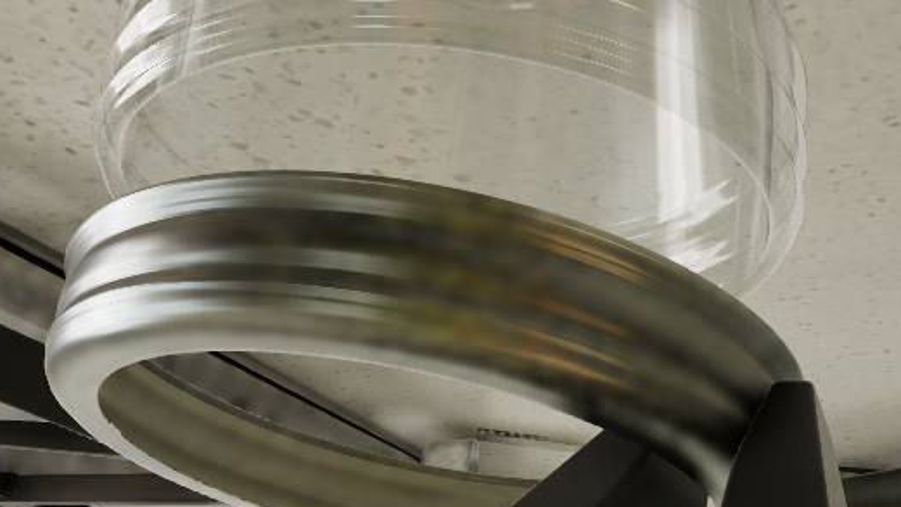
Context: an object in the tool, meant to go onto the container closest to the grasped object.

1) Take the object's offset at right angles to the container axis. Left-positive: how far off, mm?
-0.7 mm

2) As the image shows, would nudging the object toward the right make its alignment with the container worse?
Yes

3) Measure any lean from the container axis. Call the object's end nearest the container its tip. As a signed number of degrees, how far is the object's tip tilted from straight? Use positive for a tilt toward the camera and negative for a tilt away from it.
-3°

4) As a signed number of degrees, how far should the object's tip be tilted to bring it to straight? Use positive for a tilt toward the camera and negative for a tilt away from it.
+3°

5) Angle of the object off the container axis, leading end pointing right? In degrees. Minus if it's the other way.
+4

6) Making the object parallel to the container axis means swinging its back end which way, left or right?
right

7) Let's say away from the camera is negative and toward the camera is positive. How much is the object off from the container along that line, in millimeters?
-8.2 mm
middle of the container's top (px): (437, 233)
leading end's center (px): (426, 363)
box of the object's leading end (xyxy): [68, 164, 808, 483]
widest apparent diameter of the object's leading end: 751 px
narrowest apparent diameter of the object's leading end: 281 px
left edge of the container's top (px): (101, 190)
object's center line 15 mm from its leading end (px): (401, 477)
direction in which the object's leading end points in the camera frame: [0.21, -0.92, 0.35]
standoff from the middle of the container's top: 0.0138 m
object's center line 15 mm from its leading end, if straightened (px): (411, 480)
